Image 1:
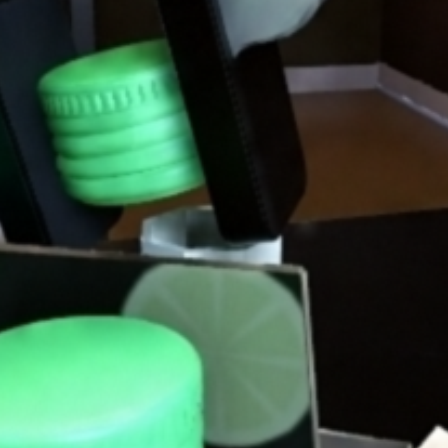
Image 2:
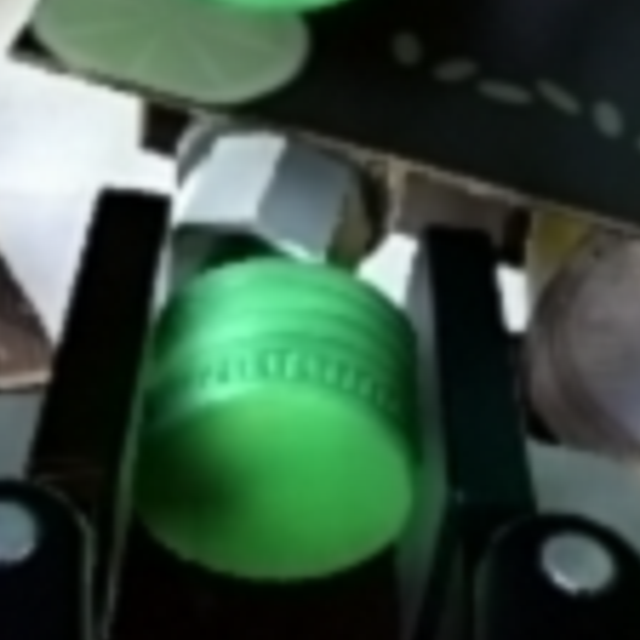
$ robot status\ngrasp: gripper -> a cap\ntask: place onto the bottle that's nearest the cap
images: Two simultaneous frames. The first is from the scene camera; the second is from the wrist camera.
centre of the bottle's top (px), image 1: (210, 227)
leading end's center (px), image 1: (161, 173)
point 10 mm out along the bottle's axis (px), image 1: (210, 161)
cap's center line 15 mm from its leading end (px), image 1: (134, 72)
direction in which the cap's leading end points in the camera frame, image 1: [0.17, 0.95, 0.27]
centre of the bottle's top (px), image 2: (242, 292)
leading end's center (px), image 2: (283, 351)
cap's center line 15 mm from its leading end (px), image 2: (277, 475)
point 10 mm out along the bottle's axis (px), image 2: (212, 365)
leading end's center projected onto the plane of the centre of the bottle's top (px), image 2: (305, 290)
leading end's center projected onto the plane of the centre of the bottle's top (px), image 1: (162, 229)
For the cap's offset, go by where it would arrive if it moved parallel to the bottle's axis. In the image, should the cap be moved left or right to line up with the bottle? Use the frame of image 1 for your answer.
Right
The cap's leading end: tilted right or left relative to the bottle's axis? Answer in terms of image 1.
right
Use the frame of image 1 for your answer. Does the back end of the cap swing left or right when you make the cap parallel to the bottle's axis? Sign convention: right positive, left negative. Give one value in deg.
+13
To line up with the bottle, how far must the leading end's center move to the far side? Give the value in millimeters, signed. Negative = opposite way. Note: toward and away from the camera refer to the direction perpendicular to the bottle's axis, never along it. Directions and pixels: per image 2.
+3.5
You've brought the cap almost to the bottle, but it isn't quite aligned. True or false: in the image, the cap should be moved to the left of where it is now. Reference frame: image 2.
True
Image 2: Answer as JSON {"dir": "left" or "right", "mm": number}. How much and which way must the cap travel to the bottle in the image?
{"dir": "left", "mm": 5.7}
